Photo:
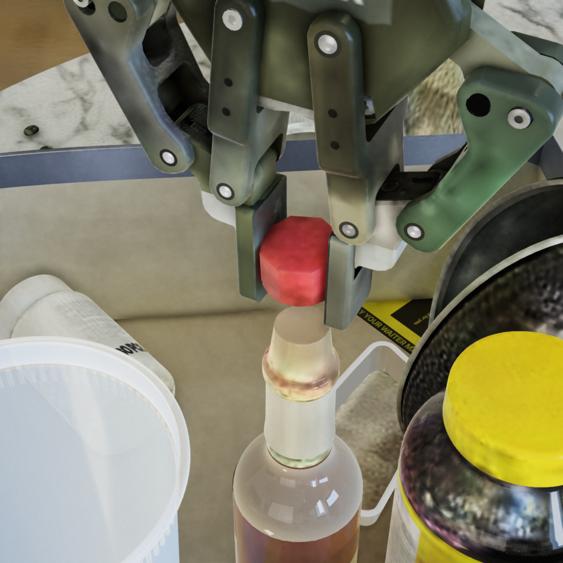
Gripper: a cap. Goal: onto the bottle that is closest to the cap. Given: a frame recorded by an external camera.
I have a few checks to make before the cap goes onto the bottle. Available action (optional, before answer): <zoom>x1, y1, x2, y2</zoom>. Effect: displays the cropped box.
<zoom>220, 200, 430, 410</zoom>
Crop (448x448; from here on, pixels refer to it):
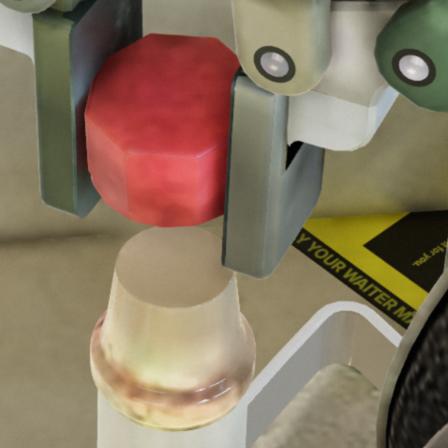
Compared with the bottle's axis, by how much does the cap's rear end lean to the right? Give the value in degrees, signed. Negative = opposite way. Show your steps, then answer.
Bottom at (174, 163)
10 mm back along its center line: (173, 115)
If it were straight, that would be at (175, 111)
The difference has a component of 2.0 px to the left
At about 7.12 px/mm, that's 2.0 / 7.12 = 0.3 mm
Its rear end leans asin(0.3 / 10) = 2° that way, so its bottom points to the right
=> -2
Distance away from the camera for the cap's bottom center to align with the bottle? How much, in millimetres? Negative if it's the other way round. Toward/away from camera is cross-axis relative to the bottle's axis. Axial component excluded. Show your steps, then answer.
Bottom at (174, 163), bottle at (175, 265)
Gap along the axis ≈ 22.7 mm
Pushed straight on, it lands at (172, 273)
Its miss has a component of 8.5 px nearer to the camera
Scale that way ≈ 4.75 px/mm
Offset = 8.5 / 4.75 = 1.8 mm
=> 1.8
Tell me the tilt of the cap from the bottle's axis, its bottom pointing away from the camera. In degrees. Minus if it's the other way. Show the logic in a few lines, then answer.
If it were straight, the cap would be seen about 47° from end-on
It's seen about 43° from end-on
Its rear end leans 47 - 43 = 4° nearer to the camera, so its bottom points further from the camera
=> 4
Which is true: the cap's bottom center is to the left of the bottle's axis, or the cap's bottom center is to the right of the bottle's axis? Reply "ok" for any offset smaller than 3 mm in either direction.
ok
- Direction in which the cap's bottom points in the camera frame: [0.03, 0.67, 0.74]
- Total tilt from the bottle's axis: 5°
